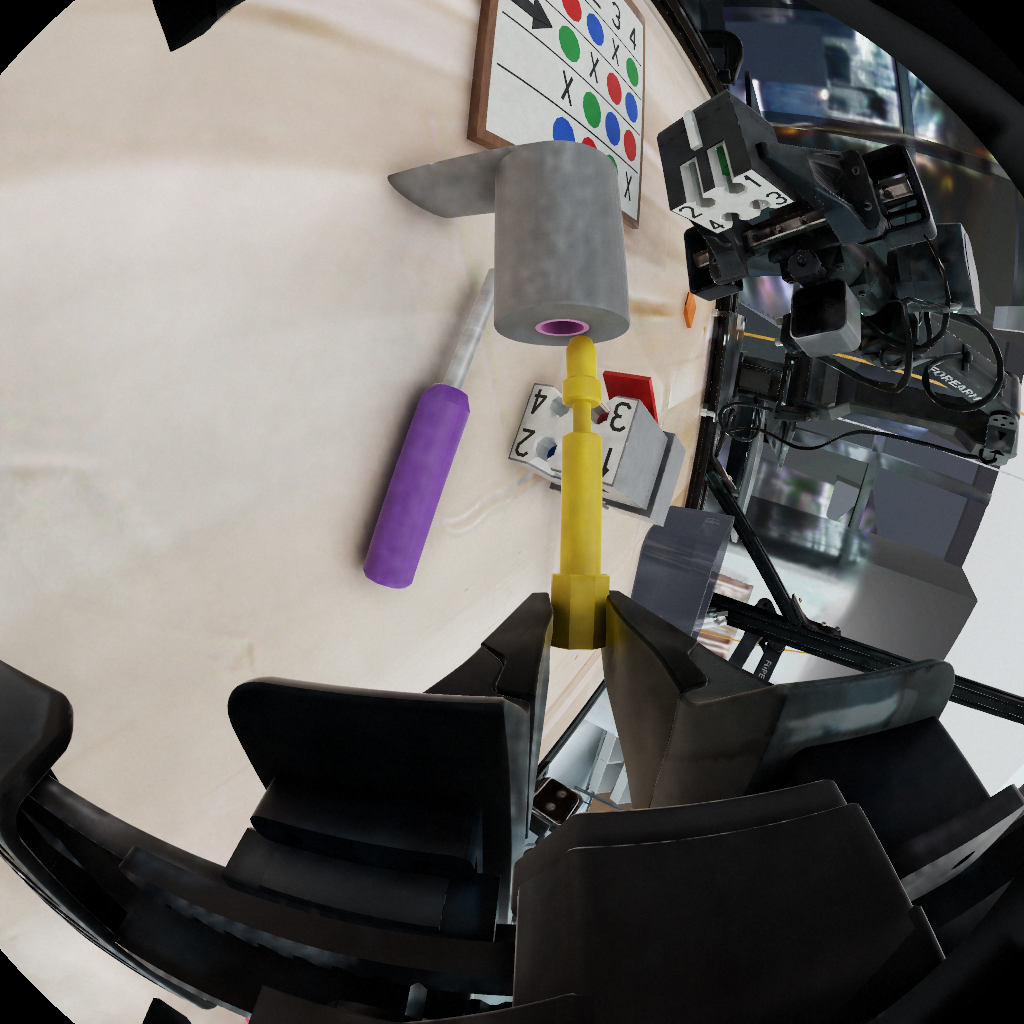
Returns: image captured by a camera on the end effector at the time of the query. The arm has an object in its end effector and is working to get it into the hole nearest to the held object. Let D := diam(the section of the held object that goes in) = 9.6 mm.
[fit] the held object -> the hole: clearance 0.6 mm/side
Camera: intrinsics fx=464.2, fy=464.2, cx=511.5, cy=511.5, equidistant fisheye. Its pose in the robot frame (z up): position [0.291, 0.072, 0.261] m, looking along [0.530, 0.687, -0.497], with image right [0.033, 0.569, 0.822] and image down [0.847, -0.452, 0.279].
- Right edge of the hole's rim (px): (584, 327)
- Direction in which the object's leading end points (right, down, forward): [0.03, -1.00, 0.08]
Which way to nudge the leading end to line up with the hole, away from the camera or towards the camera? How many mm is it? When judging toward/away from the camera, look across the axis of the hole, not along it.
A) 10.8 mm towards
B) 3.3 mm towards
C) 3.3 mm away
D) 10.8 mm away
B
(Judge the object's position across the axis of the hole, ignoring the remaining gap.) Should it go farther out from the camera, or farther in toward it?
Farther in toward the camera, 3.3 mm.
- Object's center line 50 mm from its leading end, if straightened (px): (582, 538)
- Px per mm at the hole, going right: 4.1
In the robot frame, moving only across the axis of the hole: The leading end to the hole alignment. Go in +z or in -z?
-z
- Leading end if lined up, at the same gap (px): (562, 335)
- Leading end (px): (580, 339)
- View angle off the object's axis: 63.7°
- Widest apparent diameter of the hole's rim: 43 px
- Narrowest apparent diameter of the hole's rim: 13 px
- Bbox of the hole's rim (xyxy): [540, 320, 584, 334]
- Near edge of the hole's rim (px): (561, 320)
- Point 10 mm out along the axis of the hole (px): (563, 366)
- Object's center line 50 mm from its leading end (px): (581, 539)
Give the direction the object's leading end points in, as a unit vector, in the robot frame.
[-0.80, 0.52, -0.30]
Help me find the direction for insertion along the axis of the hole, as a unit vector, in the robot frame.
[-0.88, 0.40, -0.24]
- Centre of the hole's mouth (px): (562, 327)
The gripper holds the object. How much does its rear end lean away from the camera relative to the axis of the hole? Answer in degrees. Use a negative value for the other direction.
-9.3
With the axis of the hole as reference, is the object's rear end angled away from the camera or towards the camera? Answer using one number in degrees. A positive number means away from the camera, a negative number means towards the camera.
-9.3
